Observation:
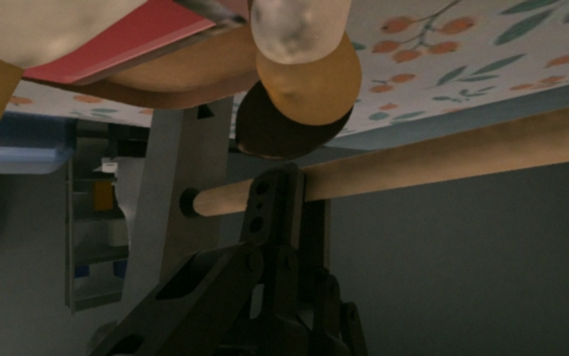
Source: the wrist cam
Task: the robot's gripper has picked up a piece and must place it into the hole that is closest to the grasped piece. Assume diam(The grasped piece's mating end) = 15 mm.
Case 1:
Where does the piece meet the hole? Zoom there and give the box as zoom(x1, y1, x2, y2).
zoom(150, 150, 270, 270)
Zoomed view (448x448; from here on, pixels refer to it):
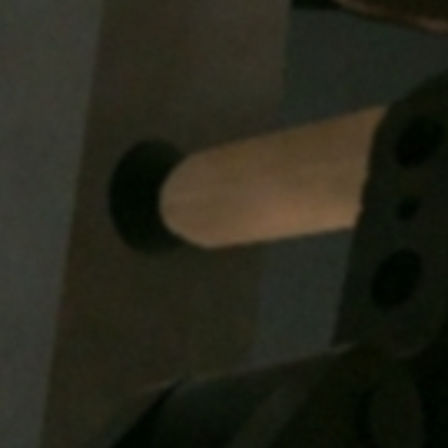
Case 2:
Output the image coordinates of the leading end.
(186,203)
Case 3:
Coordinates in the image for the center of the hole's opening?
(157,198)
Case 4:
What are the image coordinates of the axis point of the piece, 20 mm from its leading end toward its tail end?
(275,186)
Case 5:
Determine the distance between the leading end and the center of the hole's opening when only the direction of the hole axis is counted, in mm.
12.0
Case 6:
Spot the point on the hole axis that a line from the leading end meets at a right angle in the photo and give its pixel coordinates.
(207,194)
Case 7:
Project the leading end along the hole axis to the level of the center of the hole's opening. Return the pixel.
(136,207)
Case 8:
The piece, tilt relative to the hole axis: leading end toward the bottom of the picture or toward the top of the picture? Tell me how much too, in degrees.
5° down
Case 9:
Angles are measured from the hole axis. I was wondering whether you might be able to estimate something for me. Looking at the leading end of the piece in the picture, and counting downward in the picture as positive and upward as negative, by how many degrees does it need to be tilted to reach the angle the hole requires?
-5°
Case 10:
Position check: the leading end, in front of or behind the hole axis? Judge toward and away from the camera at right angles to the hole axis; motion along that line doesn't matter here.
in front
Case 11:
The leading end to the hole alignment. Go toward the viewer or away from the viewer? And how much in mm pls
4.3 mm away
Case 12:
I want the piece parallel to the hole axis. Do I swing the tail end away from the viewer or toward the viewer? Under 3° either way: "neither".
neither
